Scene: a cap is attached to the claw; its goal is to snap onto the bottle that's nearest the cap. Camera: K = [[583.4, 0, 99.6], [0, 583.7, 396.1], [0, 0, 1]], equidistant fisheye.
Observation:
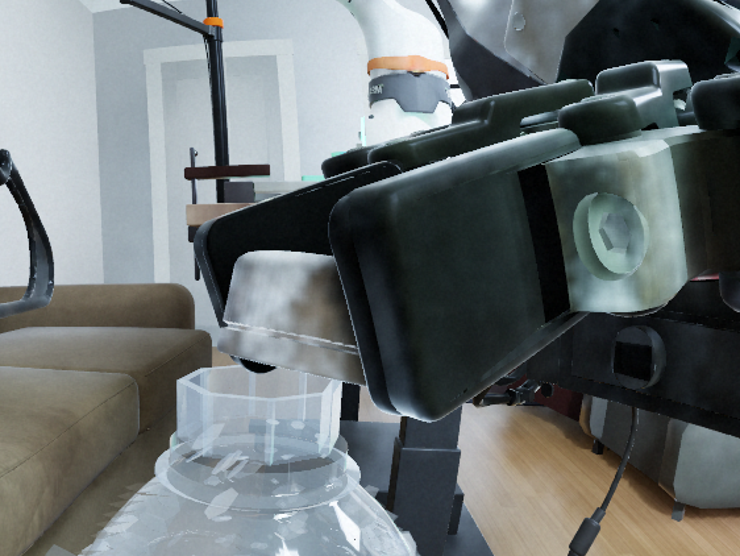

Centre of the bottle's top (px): [260, 380]
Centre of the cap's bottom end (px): [331, 373]
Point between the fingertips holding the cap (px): [282, 310]
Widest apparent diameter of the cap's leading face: 234 px
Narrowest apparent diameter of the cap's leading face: 9 px
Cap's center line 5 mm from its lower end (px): [339, 332]
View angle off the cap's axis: 88 degrees
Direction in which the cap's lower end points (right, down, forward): [-0.17, 0.97, 0.15]
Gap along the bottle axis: 3.1 mm
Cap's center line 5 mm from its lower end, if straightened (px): [332, 332]
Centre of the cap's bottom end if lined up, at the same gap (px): [261, 357]
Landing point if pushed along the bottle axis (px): [330, 399]
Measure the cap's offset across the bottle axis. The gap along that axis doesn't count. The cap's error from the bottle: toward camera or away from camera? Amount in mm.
Toward camera, 9.2 mm.
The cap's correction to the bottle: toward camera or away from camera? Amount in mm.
Away from camera, 9.2 mm.
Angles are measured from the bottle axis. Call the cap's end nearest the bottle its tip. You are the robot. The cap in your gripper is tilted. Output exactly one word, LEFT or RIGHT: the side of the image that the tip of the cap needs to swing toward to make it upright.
RIGHT
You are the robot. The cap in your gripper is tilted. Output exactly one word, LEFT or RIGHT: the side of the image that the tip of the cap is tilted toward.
LEFT
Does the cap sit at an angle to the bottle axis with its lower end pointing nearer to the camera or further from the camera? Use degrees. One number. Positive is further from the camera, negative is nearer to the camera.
-9
